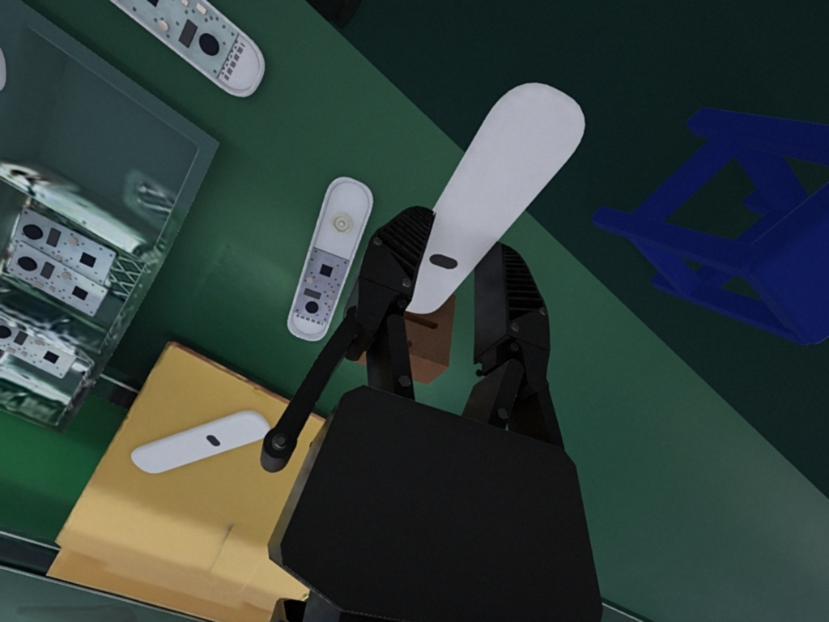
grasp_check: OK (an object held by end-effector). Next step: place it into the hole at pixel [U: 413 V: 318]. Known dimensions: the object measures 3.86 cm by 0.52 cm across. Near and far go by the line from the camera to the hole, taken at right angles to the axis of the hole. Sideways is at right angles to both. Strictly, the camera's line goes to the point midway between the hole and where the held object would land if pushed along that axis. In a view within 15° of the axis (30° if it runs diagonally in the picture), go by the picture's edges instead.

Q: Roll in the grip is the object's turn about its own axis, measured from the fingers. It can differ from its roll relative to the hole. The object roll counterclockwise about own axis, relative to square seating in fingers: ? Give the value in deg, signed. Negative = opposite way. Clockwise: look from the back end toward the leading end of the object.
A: 6
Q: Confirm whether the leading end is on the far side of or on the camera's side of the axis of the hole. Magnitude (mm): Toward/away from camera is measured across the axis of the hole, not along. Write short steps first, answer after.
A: Leading end at [406, 309], hole at [413, 318]
Gap along the axis ≈ 3.9 mm
Pushed straight in, it lands at [404, 312]
Its miss has a component of 0.1 px away from the camera
Scale that way ≈ 1.12 px/mm
Offset = 0.1 / 1.12 = 0.1 mm
Answer: far side, 0.1 mm
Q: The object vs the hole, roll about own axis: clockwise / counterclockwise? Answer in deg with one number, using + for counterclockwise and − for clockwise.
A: 5
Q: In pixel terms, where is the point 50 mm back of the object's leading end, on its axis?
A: [437, 267]
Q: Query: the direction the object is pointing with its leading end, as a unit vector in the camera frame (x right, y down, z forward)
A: [-0.38, 0.49, 0.79]
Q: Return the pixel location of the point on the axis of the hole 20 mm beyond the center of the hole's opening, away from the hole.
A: [424, 303]
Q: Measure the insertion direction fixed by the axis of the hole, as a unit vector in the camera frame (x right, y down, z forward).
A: [-0.37, 0.50, 0.78]
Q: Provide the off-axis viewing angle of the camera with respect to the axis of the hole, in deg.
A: 37°
